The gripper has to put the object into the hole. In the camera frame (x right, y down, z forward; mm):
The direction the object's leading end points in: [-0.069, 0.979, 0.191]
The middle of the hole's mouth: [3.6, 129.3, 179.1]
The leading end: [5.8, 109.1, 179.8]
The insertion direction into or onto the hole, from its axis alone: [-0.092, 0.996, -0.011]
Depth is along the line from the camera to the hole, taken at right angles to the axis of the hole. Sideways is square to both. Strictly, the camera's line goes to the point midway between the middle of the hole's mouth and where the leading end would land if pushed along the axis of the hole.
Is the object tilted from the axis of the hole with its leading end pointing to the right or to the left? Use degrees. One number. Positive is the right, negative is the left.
0
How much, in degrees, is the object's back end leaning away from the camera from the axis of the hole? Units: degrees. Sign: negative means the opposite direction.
-12
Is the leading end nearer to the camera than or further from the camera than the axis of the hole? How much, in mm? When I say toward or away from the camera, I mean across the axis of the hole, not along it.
Further, 0.4 mm
